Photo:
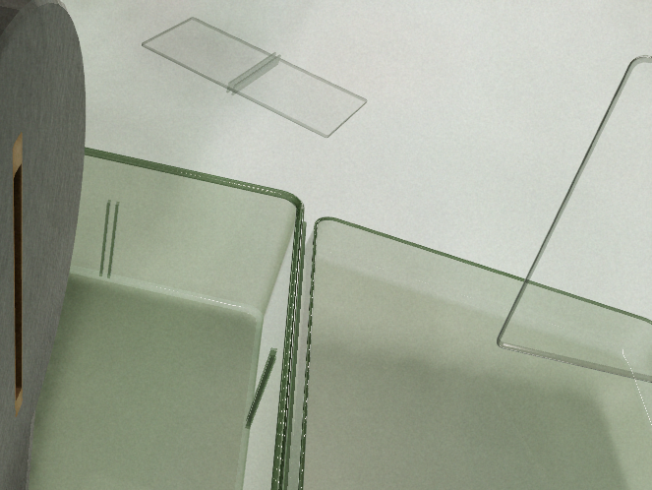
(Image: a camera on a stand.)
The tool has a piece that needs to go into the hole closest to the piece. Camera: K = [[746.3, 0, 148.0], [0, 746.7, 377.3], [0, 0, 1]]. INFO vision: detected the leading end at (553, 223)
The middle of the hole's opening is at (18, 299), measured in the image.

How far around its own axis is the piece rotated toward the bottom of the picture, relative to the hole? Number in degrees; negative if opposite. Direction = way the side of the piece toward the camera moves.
-0.8
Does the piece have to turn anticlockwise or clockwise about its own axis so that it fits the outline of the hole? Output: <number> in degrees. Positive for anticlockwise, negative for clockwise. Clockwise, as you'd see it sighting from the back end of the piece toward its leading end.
0.8
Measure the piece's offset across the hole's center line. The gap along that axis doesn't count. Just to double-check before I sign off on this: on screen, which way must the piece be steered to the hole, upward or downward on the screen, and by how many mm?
Downward, 30.4 mm
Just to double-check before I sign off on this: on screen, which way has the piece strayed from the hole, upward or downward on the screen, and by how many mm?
Upward, 30.4 mm
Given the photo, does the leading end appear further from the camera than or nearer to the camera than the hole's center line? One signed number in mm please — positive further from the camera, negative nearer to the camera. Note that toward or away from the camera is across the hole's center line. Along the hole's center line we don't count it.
-11.0
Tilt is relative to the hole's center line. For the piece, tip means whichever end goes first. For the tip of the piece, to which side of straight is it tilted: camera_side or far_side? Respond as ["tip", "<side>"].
["tip", "far_side"]
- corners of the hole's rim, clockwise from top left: (21, 163), (21, 388), (15, 402), (13, 177)
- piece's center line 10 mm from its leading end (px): (624, 236)
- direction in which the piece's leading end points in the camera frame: [-0.94, -0.25, 0.22]
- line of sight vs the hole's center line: 77.2°
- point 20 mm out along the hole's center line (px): (128, 323)
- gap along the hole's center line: 80.5 mm
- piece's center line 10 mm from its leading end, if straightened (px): (618, 237)
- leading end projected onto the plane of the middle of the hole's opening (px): (36, 110)
